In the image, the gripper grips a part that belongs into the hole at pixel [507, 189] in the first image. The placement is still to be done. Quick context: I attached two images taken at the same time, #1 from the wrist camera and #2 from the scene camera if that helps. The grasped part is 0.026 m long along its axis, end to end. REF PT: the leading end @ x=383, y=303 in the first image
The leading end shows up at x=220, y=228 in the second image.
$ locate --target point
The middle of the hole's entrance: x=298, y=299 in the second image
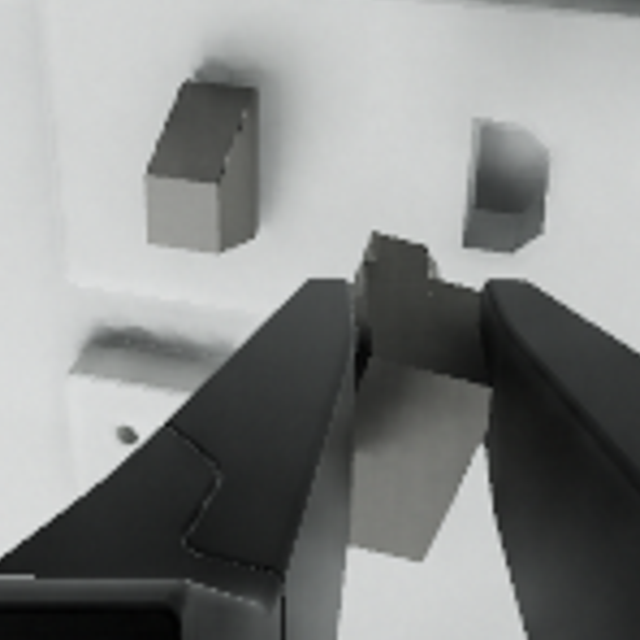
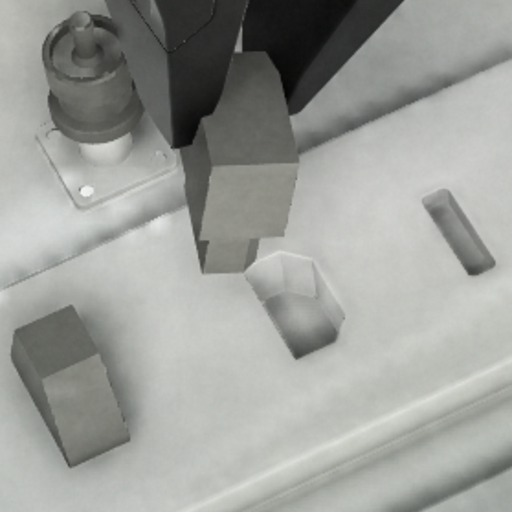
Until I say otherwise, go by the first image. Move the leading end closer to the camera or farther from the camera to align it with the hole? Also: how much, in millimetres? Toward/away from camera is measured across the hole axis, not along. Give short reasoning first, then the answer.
The first image: leading end at x=383, y=303, hole at x=507, y=189
The second image: leading end at x=220, y=228, hole at x=298, y=299
Let g be the gap along the axis, d the offset away from the first image's camera, and s the offset to the right in the first image
s ≈ -10.2 mm
In the first image it looks 15.0 mm out along the axis: 0.46 g + 0.88 d + 0.06 s = 15.0
In the second image it looks 11.6 mm out along the axis: 0.56 g - 0.82 d + 0.14 s = 11.6
Solving: g = 27.9 mm, d = 3.2 mm
Answer: Closer, 3.2 mm

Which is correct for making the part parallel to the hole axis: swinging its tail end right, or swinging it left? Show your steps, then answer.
Leading end at x=383, y=303
20 mm back along its center line: x=394, y=422
If it were straight, that would be at x=342, y=417
The difference has a component of 50.8 px right
At about 10.69 px/mm, that's 50.8 / 10.69 = 4.8 mm
Its tail end leans asin(4.8 / 20) = 14° that way, so its leading end points left
Answer: Left

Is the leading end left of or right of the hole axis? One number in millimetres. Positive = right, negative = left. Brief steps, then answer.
Leading end at x=383, y=303, hole at x=507, y=189
Gap along the axis ≈ 27.8 mm
Pushed straight in, it lands at x=424, y=187
Its miss has a component of 80.6 px left
Scale that way ≈ 7.86 px/mm
Offset = 80.6 / 7.86 = 10.3 mm
Answer: -10.3
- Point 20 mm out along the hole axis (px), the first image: x=489, y=270
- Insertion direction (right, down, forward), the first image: [0.24, -0.43, 0.87]
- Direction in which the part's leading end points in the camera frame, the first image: [0.00, -0.45, 0.89]
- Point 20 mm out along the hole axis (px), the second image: x=287, y=223
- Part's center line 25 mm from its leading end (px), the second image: x=242, y=112
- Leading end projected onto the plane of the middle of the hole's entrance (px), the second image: x=238, y=334
